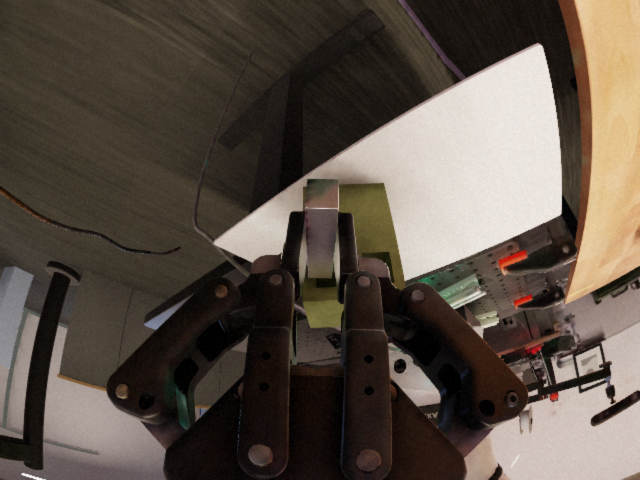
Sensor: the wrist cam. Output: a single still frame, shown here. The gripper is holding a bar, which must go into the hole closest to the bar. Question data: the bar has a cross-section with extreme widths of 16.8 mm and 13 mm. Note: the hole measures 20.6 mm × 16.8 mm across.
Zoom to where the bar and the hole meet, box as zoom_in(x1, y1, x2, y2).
zoom_in(280, 190, 400, 310)
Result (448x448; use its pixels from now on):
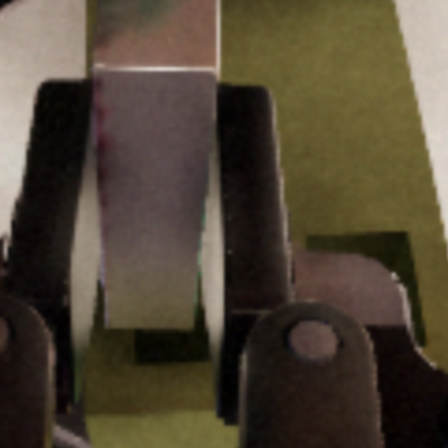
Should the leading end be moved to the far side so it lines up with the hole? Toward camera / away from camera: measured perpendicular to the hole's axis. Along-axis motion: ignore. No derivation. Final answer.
no
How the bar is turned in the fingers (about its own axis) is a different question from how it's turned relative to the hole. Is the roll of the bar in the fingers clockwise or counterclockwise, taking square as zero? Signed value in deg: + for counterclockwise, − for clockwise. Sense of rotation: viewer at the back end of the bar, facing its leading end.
-0.9
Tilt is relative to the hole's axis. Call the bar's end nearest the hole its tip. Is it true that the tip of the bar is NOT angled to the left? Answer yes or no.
no
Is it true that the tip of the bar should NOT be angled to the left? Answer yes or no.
yes
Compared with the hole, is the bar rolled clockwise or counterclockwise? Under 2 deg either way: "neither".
clockwise
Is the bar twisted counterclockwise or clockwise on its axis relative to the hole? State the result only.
clockwise
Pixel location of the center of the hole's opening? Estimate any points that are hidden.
[178, 301]
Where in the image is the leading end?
[151, 281]
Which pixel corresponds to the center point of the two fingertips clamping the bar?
[153, 142]
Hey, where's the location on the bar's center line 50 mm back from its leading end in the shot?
[155, 61]
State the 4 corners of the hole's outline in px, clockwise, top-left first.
[122, 245], [229, 240], [238, 360], [124, 365]
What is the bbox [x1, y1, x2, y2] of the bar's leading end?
[105, 232, 195, 332]
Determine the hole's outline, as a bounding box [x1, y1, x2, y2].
[122, 240, 238, 365]
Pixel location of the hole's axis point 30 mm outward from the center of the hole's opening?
[172, 194]
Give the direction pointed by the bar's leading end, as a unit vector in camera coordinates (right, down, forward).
[-0.01, 0.56, 0.83]
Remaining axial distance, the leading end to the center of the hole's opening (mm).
3.5 mm
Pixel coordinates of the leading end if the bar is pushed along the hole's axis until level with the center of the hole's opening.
[152, 292]
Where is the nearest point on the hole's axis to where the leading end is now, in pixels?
[178, 290]
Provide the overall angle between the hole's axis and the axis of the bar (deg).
3.4 deg
